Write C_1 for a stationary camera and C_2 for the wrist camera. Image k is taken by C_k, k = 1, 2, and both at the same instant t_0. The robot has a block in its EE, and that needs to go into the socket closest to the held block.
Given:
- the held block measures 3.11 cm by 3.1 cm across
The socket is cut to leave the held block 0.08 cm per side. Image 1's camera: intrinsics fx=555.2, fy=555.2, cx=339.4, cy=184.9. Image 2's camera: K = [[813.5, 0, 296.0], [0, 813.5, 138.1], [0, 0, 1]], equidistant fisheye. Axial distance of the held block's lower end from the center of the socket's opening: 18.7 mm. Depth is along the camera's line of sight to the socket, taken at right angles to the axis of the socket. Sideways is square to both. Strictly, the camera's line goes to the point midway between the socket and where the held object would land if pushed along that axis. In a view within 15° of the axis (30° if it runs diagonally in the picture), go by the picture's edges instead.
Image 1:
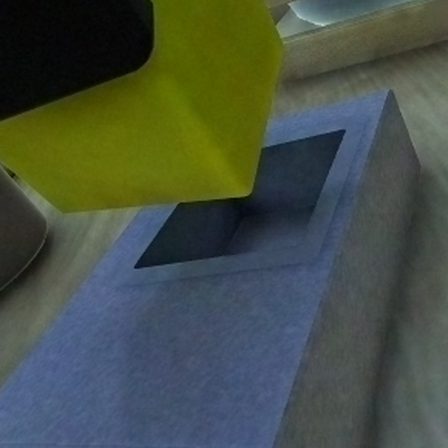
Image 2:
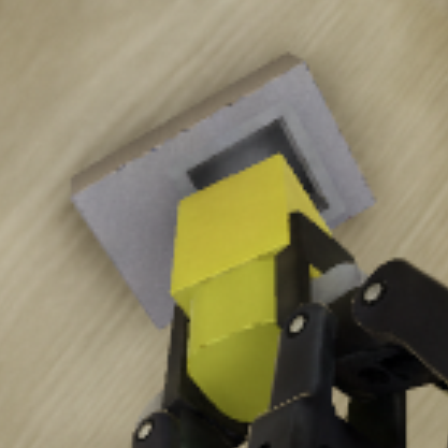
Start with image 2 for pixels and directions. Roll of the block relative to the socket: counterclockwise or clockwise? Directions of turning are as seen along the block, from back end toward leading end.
Counterclockwise
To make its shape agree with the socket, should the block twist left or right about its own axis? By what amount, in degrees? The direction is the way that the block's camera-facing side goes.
Right, 2°
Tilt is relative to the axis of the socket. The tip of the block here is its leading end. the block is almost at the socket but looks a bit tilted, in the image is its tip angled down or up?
its tip is angled up.
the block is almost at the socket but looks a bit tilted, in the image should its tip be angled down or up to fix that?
its tip should be angled down.
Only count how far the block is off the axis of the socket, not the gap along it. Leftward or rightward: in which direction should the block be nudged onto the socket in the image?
Rightward
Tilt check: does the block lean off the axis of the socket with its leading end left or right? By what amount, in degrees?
Right, 11°
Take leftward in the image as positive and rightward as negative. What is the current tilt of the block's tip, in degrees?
-11°
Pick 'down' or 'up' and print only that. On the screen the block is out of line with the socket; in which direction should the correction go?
up
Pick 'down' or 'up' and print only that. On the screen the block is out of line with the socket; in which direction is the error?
down
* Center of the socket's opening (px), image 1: [245, 194]
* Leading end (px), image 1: [178, 123]
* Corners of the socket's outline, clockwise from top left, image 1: [209, 160], [346, 128], [299, 245], [131, 269]
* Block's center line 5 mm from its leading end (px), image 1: [161, 101]
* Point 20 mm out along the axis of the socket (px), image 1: [189, 99]
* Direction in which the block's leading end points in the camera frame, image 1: [0.27, 0.59, 0.76]
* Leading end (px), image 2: [256, 219]
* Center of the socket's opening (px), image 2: [259, 190]
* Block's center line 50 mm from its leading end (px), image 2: [261, 350]
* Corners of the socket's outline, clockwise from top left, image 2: [183, 172], [282, 115], [330, 206], [237, 261]
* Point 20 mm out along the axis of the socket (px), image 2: [274, 212]
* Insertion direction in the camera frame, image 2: [-0.25, -0.24, 0.94]
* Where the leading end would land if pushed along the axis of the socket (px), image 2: [243, 198]
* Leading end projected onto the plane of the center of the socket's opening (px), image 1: [233, 213]
